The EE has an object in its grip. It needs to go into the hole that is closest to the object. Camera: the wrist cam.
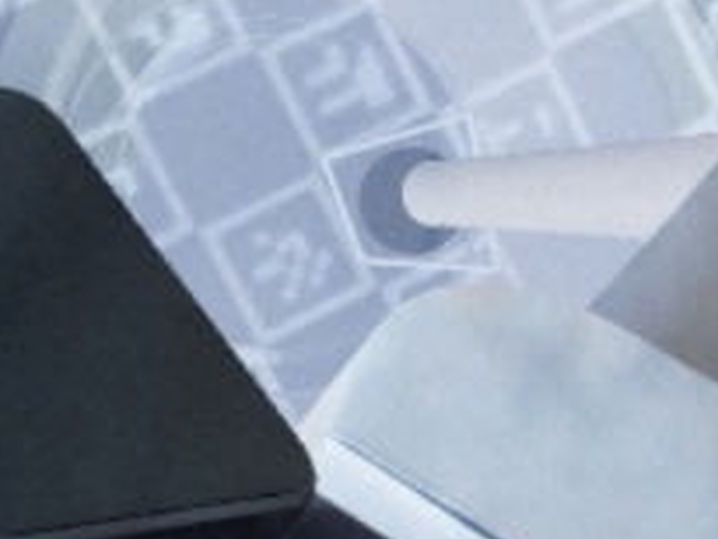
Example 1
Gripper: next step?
Shift the object 2.7 mm right. Then slide it straight in.
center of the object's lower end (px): (435, 193)
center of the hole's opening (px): (429, 197)
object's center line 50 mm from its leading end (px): (539, 191)
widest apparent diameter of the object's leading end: 65 px
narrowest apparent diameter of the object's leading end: 64 px
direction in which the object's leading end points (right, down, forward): [-0.28, -0.04, 0.96]

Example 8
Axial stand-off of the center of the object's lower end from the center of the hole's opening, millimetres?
Unclear from nearly end-on: about 0 to 25 mm. A look from the side would help.
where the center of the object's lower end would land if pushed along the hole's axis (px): (402, 192)
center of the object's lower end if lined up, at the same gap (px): (464, 198)
